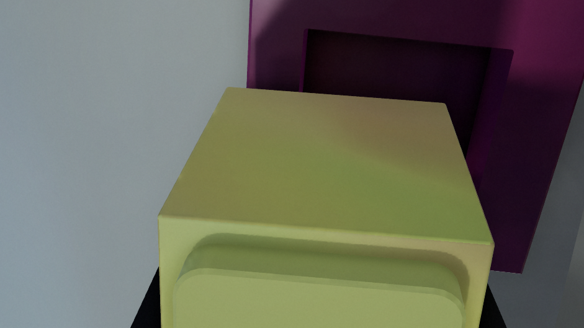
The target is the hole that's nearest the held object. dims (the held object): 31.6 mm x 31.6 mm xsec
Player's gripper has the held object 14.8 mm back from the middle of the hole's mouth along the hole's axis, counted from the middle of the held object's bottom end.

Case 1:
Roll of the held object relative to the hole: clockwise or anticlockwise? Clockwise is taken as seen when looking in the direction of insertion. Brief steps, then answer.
Across its leading end, its midline runs from (224, 183) to (431, 200)
Matched to the hole, that would run from (225, 180) to (431, 203)
So it's rolled about 2° anticlockwise
Final answer: Anticlockwise
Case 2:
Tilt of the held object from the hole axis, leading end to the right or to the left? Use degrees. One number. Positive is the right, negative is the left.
-1
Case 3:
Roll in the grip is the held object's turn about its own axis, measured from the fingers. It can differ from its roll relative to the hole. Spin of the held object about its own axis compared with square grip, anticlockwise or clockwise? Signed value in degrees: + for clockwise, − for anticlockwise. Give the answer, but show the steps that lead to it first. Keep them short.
Across its leading end, its midline runs from (224, 183) to (431, 200)
Square in the fingers, that would run from (225, 195) to (432, 188)
So it's rolled about 8° clockwise
Final answer: 8
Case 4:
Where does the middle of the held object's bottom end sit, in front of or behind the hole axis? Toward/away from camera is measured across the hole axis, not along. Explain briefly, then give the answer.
Leading end at (327, 192), hole at (393, 130)
Gap along the axis ≈ 14.8 mm
Pushed straight in, it lands at (332, 143)
Its miss has a component of 13.9 px away from the viewer
Scale that way ≈ 5.13 px/mm
Offset = 13.9 / 5.13 = 2.7 mm
Final answer: Behind
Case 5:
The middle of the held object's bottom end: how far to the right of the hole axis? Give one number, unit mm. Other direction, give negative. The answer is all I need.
-10.3
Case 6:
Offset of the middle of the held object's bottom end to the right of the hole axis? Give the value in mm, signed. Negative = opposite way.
-10.3
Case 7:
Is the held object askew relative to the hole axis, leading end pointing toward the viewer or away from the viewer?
Away
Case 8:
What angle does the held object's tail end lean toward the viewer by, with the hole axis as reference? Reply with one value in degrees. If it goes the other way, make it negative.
7
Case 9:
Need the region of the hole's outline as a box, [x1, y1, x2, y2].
[289, 28, 514, 219]
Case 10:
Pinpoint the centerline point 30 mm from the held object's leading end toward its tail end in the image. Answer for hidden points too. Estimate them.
(317, 313)
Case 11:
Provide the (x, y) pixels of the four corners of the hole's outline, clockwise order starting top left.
(304, 28), (514, 49), (471, 219), (289, 199)
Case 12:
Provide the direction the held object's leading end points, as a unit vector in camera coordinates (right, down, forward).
[0.07, -0.40, 0.91]
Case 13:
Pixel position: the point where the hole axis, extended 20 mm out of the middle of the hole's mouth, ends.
(397, 198)
